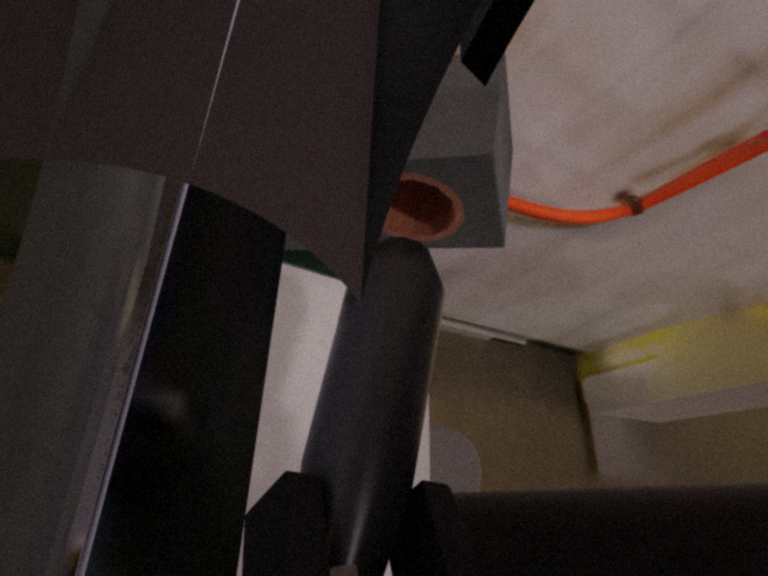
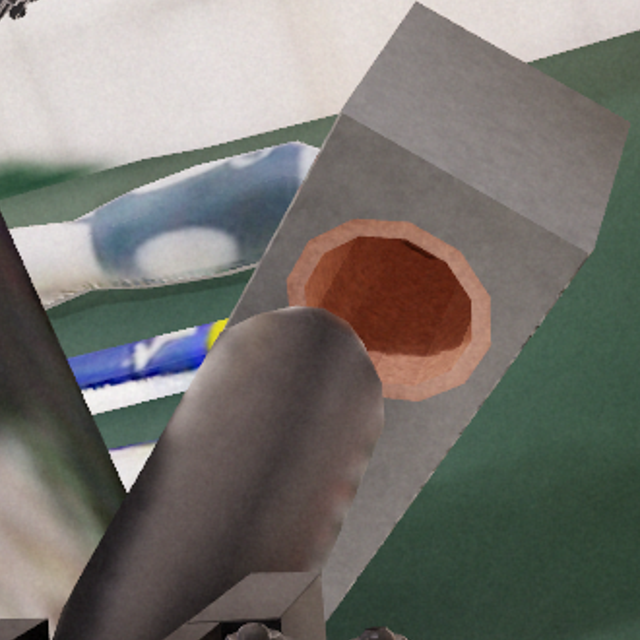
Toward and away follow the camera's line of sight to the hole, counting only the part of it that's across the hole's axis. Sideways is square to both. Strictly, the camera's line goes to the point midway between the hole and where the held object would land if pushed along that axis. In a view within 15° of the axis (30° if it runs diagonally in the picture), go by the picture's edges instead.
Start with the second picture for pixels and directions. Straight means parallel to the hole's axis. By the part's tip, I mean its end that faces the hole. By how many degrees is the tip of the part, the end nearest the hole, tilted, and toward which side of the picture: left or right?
2° to the left

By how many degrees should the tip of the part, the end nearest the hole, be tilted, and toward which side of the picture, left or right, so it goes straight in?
2° to the right

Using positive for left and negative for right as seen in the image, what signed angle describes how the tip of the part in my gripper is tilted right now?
2°

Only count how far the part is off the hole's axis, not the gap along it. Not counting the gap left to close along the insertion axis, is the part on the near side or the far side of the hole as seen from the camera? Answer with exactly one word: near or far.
near

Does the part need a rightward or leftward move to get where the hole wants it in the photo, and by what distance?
Rightward, 6 mm

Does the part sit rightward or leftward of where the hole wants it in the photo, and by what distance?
Leftward, 6 mm

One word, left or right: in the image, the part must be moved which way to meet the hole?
right
